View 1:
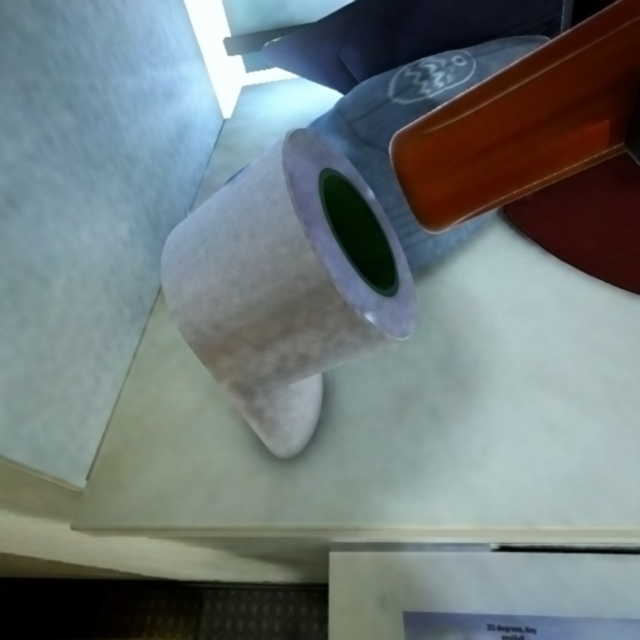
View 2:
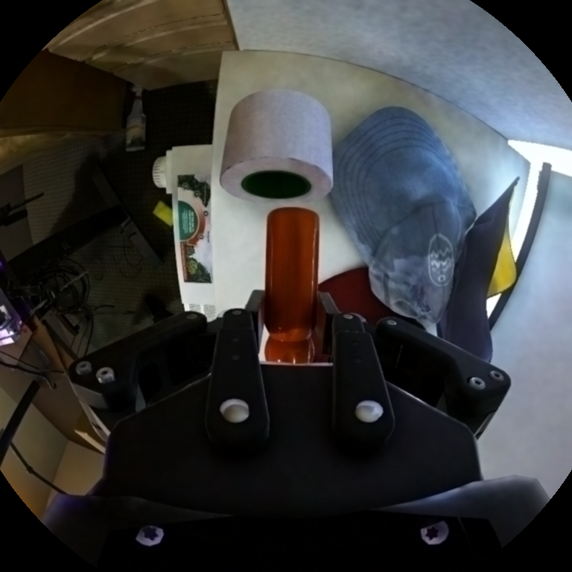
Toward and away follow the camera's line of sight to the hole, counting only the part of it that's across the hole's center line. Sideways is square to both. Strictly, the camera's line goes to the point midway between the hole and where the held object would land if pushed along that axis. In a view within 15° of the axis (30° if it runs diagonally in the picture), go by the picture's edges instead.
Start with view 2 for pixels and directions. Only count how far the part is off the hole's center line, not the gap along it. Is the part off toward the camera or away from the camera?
away from the camera
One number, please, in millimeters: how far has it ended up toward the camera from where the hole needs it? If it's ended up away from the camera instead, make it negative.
-3.5 mm
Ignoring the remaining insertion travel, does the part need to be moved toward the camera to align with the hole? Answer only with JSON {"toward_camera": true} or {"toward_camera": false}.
{"toward_camera": true}
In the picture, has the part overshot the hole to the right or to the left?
It has overshot to the right.
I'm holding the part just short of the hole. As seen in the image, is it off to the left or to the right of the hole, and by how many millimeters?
To the right, 10.3 mm
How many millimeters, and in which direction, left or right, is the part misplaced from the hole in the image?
10.3 mm, right
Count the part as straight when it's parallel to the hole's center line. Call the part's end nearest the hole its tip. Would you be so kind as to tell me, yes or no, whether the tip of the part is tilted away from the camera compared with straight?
No
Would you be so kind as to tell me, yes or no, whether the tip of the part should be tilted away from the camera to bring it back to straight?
Yes
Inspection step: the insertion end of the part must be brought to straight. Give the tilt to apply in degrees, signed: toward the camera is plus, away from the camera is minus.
-6°
